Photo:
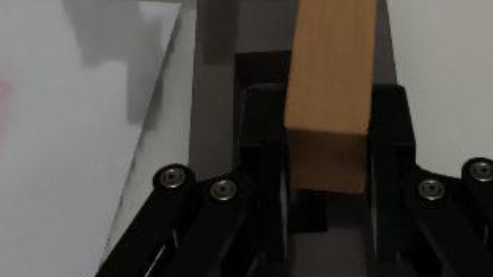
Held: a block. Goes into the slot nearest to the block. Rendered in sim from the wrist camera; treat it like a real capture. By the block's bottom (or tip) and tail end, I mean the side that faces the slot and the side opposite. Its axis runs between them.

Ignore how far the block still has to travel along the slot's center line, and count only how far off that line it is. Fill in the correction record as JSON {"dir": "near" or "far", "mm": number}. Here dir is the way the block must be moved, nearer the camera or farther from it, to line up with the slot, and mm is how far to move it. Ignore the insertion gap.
{"dir": "near", "mm": 1}
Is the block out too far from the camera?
Yes
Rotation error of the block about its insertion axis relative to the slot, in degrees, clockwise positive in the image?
+8
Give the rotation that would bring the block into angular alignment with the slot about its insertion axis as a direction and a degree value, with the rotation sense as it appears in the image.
anticlockwise 8 deg
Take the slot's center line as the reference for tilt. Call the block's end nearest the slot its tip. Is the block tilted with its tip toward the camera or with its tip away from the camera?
It's tilted 2° with its tip away from the camera.
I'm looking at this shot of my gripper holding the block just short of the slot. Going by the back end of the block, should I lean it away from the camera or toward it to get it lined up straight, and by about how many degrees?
Away from the camera, 2°
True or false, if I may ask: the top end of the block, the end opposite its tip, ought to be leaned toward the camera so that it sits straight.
False
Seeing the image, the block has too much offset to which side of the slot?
The right
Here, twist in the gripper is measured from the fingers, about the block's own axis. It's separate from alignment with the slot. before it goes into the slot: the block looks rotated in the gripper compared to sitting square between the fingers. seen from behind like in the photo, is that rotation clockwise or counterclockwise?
clockwise
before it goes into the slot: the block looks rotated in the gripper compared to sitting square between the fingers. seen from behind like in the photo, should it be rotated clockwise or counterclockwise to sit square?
counterclockwise
